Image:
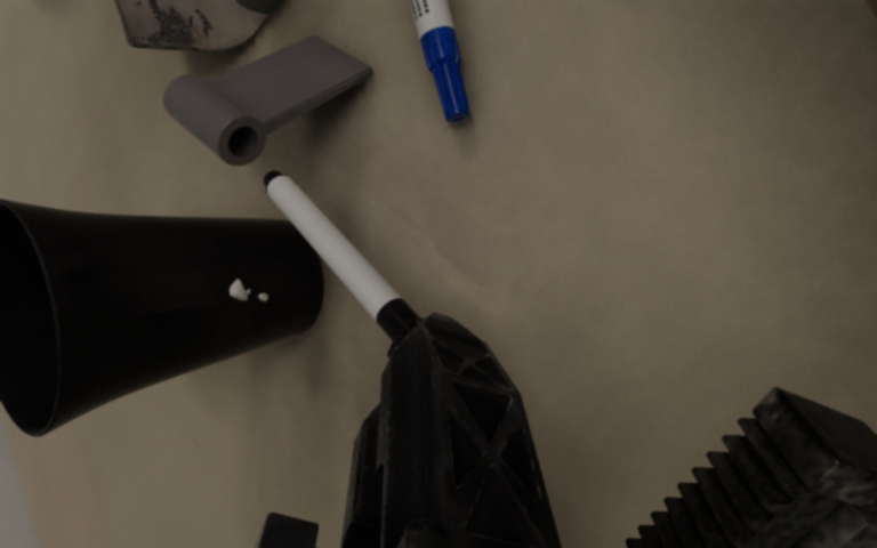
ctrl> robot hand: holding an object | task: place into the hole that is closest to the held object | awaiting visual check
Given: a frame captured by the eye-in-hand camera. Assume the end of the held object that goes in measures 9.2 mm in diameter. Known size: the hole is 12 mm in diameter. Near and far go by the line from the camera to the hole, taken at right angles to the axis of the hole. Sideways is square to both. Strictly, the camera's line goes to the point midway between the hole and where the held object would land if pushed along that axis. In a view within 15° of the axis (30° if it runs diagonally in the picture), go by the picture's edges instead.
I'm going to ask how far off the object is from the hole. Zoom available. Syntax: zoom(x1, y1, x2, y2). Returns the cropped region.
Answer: zoom(110, 60, 350, 300)
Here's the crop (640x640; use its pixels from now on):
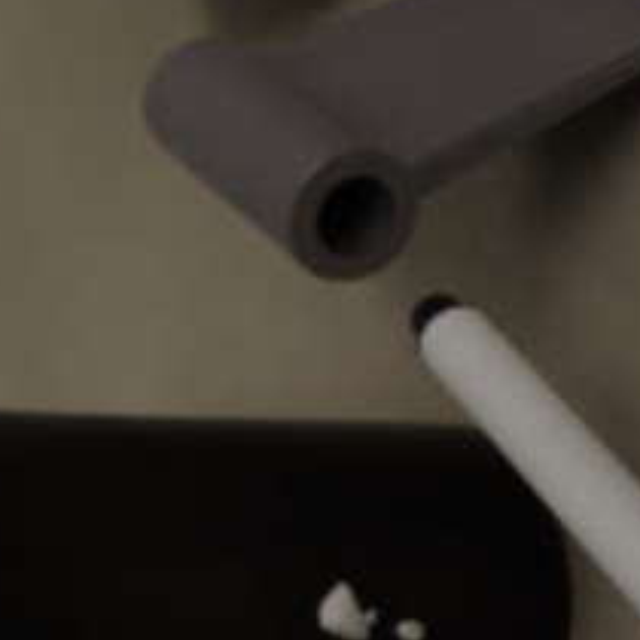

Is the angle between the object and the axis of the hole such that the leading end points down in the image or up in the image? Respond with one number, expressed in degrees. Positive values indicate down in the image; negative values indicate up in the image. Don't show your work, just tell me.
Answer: -6

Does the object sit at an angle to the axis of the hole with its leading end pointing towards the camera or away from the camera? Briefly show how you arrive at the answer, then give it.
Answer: If it were straight, the object would be seen about 44° from end-on
It's seen about 39° from end-on
Its tail end leans 44 - 39 = 5° towards the camera, so its leading end points away from the camera
So: Away

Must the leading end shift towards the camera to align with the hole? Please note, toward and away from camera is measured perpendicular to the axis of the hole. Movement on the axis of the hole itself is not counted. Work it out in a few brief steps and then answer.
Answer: Leading end at (435, 317), hole at (356, 217)
Gap along the axis ≈ 29.6 mm
Pushed straight in, it lands at (309, 216)
Its miss has a component of 36.6 px towards the camera
Scale that way ≈ 6.15 px/mm
Offset = 36.6 / 6.15 = 6.0 mm
So: No

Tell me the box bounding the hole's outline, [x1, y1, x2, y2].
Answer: [316, 176, 394, 256]

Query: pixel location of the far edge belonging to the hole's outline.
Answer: (383, 239)

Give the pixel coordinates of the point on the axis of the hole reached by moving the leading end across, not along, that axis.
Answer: (482, 315)

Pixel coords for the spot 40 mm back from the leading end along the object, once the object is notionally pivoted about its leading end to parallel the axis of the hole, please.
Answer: (638, 479)
